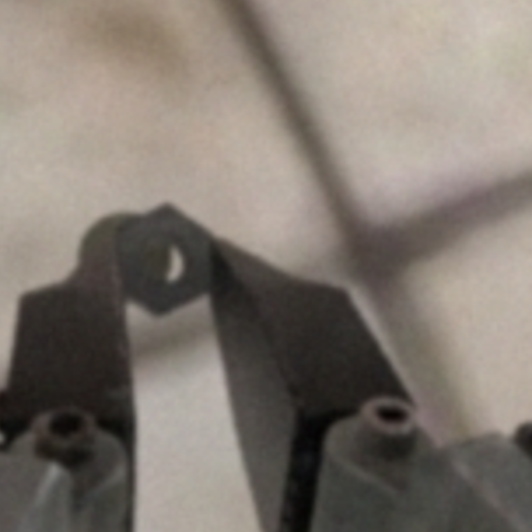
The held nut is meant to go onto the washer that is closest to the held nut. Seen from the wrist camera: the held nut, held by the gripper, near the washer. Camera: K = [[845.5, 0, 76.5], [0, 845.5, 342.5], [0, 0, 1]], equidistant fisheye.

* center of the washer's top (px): (125, 255)

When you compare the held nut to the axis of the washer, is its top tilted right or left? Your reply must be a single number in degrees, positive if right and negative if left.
3.6
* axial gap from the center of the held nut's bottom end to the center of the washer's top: 6.9 mm
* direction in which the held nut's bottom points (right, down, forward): [0.01, 0.05, 1.00]

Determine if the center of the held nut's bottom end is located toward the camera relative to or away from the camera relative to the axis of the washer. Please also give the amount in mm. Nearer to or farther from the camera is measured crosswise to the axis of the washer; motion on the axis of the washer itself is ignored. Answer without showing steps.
toward, 4.2 mm

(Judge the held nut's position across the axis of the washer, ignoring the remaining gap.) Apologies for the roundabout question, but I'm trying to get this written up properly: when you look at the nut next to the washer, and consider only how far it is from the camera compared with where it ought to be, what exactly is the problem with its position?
It's too close to the camera
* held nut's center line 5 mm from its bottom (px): (162, 260)
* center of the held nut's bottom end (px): (159, 265)
